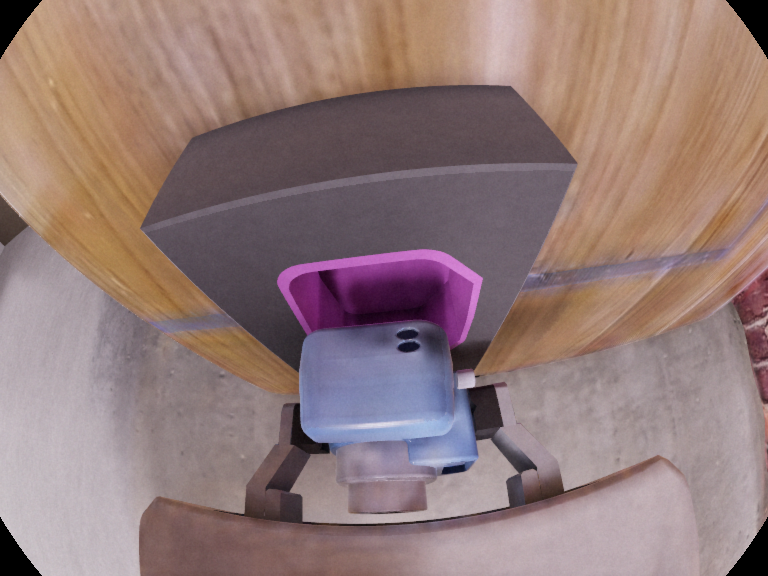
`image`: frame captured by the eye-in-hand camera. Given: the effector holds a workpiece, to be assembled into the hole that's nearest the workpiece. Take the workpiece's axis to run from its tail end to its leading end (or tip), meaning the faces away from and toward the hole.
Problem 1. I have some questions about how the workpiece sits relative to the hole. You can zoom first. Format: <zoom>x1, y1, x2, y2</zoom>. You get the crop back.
<zoom>140, 50, 600, 510</zoom>
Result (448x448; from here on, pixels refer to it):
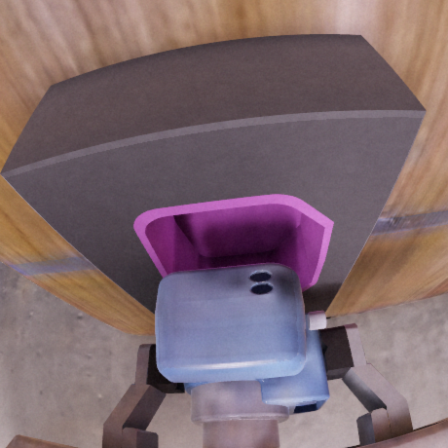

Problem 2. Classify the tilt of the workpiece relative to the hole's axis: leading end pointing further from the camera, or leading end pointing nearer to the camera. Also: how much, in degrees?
further, 12 deg

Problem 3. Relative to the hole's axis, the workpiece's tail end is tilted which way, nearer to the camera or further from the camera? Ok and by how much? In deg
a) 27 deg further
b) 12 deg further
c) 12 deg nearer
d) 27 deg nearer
c

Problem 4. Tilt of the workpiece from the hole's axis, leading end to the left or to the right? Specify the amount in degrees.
right, 1 deg

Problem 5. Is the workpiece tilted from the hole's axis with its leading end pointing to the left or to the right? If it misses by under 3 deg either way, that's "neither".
neither

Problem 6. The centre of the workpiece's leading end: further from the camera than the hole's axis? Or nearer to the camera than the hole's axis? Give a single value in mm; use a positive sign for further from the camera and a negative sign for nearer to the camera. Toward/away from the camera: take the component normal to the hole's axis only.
16.0
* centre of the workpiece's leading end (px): (246, 323)
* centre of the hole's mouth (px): (243, 274)
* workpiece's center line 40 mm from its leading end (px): (252, 421)
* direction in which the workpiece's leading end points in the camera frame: [-0.04, -0.72, 0.69]
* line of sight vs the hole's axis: 67 deg

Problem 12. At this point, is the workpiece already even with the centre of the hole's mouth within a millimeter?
no
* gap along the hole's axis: 15.1 mm
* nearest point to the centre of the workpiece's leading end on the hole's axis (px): (246, 312)
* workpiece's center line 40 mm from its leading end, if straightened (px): (254, 421)
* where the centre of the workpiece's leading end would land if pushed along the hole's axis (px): (243, 288)
